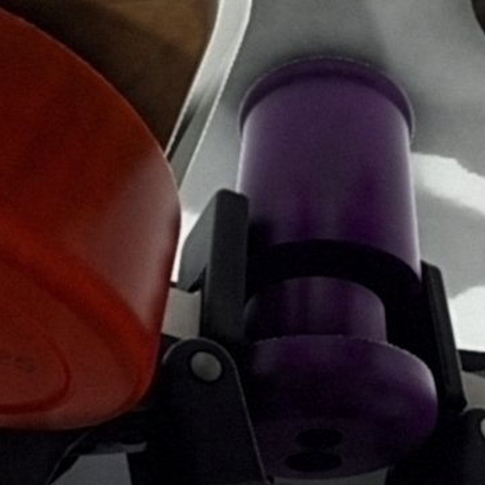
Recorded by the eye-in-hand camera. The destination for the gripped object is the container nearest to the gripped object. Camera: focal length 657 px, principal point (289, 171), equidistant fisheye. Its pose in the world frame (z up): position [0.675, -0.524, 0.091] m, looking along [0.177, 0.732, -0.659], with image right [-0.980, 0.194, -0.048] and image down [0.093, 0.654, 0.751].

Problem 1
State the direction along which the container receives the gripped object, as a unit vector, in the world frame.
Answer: [0.00, 0.00, -1.00]
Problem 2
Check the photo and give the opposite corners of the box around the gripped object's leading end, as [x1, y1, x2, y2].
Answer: [244, 276, 383, 350]
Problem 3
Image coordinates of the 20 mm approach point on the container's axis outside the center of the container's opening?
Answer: (320, 381)
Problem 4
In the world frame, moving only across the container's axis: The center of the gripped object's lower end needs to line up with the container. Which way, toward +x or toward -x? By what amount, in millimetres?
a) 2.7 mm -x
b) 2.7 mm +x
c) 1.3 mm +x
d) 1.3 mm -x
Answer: d
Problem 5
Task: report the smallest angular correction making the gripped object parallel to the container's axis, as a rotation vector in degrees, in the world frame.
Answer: [-3, 3, 0]
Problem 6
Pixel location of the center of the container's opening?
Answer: (322, 296)
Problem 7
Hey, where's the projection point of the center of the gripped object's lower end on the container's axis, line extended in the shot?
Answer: (322, 322)
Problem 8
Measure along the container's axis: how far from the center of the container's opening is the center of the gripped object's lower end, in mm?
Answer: 6.3 mm
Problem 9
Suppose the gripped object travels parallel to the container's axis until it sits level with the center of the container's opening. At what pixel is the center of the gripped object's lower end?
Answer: (315, 290)
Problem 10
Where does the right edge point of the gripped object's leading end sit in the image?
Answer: (383, 315)
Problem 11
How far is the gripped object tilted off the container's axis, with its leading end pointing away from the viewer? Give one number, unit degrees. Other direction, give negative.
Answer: 3
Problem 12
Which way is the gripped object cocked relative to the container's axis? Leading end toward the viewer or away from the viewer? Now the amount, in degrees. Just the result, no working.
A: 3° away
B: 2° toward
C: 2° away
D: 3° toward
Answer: A
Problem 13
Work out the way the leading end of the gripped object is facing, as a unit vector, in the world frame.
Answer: [0.05, 0.05, -1.00]
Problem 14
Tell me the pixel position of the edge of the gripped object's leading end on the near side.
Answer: (314, 276)
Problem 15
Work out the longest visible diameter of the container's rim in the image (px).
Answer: 181
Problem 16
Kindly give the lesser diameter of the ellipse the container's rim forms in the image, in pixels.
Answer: 92
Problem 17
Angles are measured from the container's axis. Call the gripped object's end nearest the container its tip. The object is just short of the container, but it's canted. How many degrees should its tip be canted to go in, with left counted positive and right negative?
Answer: -2°
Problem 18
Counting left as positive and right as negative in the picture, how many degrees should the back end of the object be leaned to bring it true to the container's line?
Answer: 2°
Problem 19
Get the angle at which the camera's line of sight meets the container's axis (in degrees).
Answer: 60
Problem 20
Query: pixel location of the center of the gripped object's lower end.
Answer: (314, 316)
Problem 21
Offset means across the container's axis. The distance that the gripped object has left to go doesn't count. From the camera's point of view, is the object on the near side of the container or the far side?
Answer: The near side.
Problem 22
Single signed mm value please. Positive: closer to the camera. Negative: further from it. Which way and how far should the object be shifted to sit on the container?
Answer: -2.3
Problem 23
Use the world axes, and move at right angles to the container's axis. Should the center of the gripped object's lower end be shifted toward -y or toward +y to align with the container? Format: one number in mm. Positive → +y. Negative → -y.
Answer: 2.5
